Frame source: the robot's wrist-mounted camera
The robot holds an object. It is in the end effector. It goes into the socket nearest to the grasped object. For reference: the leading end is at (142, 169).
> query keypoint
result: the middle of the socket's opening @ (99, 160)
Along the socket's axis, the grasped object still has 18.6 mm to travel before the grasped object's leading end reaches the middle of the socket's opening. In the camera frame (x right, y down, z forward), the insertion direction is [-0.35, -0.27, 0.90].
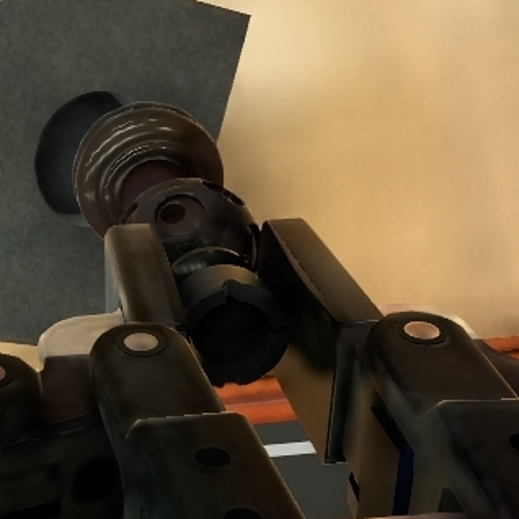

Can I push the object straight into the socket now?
No. Tilt the object's rear end 13° toward the top of the picture and 13° further from the camera, pivoting on its leading end. Shift the object 1.8 mm toward the bottom of the picture and 0.9 mm nearer to the camera. Then push it straight in.

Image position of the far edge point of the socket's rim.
(155, 183)

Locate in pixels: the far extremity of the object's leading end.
(204, 199)

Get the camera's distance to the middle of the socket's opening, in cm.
24.2 cm

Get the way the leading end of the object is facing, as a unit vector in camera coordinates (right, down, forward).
[-0.06, -0.40, 0.92]

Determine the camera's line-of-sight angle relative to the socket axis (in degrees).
27°

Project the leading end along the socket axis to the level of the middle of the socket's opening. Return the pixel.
(105, 154)

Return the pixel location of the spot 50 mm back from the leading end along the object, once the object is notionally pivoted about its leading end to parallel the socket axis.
(277, 225)
